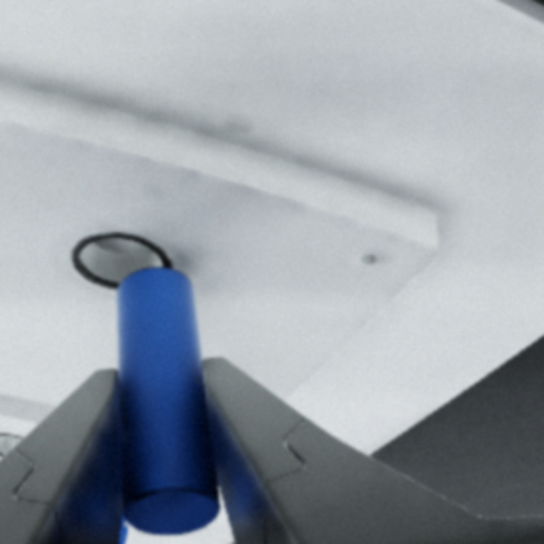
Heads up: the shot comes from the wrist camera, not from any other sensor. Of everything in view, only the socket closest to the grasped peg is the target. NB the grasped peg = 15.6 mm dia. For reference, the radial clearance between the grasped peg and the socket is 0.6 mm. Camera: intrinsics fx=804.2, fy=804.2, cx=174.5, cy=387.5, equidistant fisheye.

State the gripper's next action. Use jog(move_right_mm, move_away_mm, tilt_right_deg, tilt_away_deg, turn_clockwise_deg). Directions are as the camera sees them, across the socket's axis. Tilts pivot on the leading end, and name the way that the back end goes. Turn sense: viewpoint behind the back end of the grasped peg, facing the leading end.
jog(-7.6, 1.6, -8, 13, 0)
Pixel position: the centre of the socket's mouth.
[121, 263]
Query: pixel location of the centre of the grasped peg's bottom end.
[155, 293]
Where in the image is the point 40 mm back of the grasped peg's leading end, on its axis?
[168, 466]
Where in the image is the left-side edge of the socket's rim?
[79, 257]
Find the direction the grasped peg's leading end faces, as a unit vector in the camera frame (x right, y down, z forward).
[-0.07, -0.79, 0.61]
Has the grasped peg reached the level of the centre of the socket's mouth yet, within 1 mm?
No
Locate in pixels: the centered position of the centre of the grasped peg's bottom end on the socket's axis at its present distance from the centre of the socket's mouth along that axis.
[116, 292]
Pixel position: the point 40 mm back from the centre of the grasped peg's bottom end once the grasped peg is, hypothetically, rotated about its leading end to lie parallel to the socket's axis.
[129, 486]
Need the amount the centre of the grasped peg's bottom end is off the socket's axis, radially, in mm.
7.8 mm
